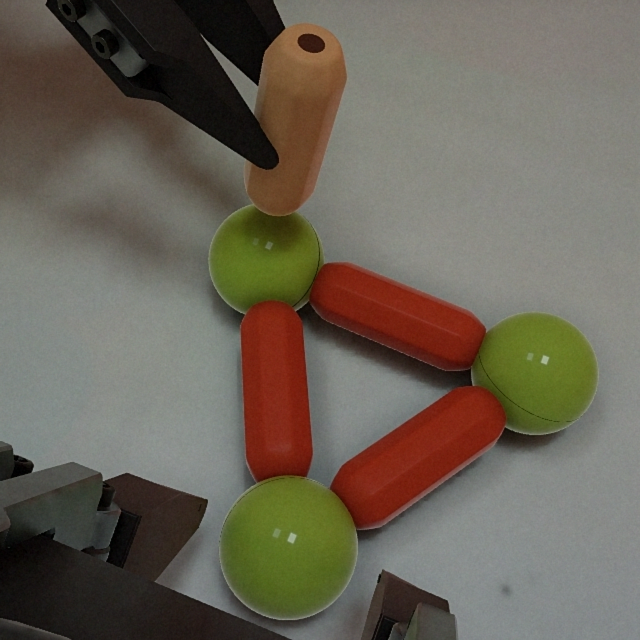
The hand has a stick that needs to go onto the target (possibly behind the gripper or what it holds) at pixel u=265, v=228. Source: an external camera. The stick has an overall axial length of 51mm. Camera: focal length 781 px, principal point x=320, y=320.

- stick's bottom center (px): x=274, y=198
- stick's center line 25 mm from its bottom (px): x=290, y=130
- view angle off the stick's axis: 41°
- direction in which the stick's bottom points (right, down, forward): [-0.20, 0.52, 0.83]
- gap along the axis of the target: 13.7 mm
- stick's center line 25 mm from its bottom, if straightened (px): x=274, y=134
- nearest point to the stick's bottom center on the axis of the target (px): x=264, y=198
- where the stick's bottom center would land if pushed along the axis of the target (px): x=275, y=227
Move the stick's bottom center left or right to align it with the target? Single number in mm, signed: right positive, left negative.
-2.6
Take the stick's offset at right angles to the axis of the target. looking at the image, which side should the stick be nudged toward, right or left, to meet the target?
left
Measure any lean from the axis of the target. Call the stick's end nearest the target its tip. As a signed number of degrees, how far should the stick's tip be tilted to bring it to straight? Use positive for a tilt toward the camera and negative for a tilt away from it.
-4°
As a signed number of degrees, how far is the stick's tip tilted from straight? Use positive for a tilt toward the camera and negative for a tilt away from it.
+4°
